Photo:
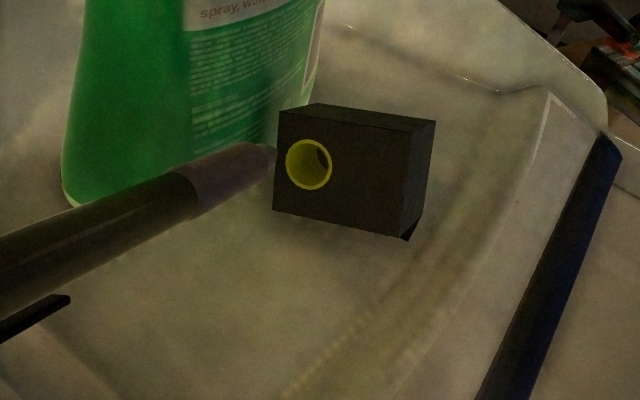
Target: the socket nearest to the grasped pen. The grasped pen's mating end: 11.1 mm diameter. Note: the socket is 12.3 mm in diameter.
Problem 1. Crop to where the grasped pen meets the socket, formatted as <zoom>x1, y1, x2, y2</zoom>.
<zoom>170, 70, 360, 260</zoom>
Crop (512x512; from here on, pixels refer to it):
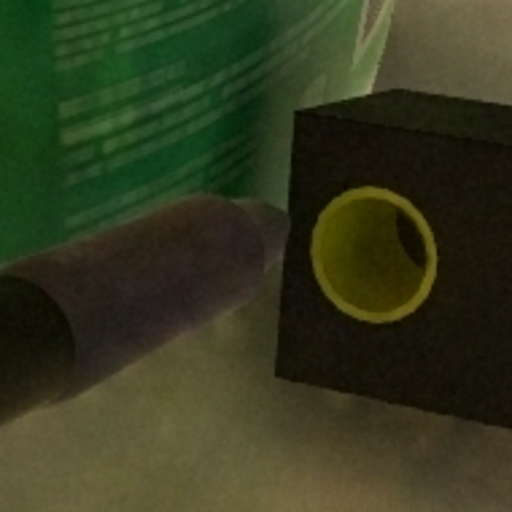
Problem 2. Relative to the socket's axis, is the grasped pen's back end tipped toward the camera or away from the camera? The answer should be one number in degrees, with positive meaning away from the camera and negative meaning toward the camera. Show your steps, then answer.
If it were straight, the grasped pen would be seen about 29° from end-on
It's seen about 26° from end-on
Its back end leans 29 - 26 = 3° toward the camera, so its leading end points away from the camera
Final answer: -3
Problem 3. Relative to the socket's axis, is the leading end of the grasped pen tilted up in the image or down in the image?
Up
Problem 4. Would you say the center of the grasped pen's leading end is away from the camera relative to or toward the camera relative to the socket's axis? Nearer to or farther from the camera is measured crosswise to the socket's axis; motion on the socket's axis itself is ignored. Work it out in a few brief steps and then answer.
Leading end at [278, 221], socket at [372, 255]
Gap along the axis ≈ 14.3 mm
Pushed straight in, it lands at [340, 200]
Its miss has a component of 10.0 px away from the camera
Scale that way ≈ 8.51 px/mm
Offset = 10.0 / 8.51 = 1.2 mm
Final answer: Away
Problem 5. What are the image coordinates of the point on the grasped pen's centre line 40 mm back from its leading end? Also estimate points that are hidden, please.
[70, 318]
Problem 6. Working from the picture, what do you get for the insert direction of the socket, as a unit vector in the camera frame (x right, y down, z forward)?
[0.39, -0.23, 0.89]
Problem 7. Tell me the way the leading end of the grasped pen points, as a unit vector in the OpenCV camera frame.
[0.33, -0.25, 0.91]
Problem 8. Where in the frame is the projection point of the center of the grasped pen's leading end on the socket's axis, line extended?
[313, 281]
